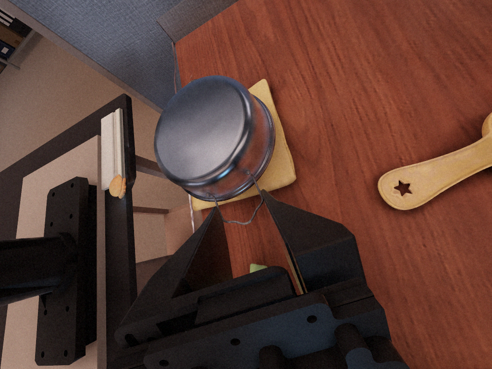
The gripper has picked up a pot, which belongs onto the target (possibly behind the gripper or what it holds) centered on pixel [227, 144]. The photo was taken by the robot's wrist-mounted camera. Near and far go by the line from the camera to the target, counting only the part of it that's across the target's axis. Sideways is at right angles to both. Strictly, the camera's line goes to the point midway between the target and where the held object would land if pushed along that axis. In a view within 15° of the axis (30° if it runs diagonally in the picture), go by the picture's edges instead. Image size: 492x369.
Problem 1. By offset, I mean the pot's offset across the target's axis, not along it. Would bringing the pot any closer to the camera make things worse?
Yes

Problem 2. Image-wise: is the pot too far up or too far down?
Too far down
